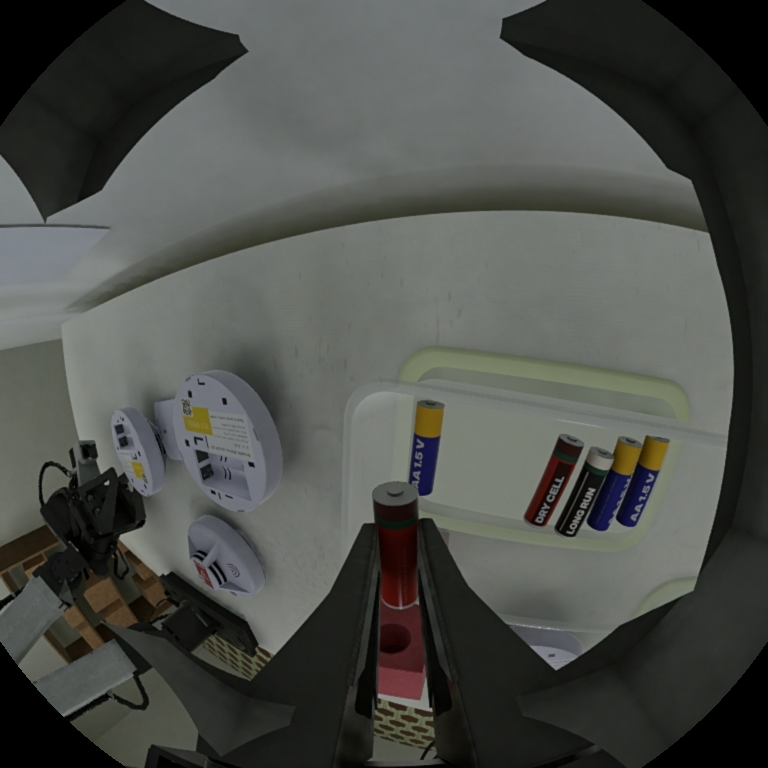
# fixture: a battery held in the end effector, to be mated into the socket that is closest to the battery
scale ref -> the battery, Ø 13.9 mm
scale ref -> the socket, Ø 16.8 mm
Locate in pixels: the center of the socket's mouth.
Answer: (391, 638)
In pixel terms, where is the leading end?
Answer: (399, 595)
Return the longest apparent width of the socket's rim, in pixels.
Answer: 40
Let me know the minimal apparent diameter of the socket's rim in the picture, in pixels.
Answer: 30
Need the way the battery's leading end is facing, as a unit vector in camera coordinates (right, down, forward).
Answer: [0.05, 0.97, 0.22]
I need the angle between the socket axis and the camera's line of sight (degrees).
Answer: 33
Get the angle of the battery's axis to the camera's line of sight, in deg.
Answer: 39
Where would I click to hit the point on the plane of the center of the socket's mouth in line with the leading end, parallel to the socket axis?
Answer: (401, 632)
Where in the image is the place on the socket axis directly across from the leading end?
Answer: (388, 601)
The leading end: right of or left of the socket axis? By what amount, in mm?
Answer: 4.3 mm right
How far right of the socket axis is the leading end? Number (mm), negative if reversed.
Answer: 4.3
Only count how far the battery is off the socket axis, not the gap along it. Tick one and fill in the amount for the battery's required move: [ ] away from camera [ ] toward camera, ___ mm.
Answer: Toward camera, 2.7 mm
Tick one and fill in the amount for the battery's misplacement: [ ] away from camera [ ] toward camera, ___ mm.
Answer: Away from camera, 2.7 mm
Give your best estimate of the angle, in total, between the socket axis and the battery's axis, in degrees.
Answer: 1
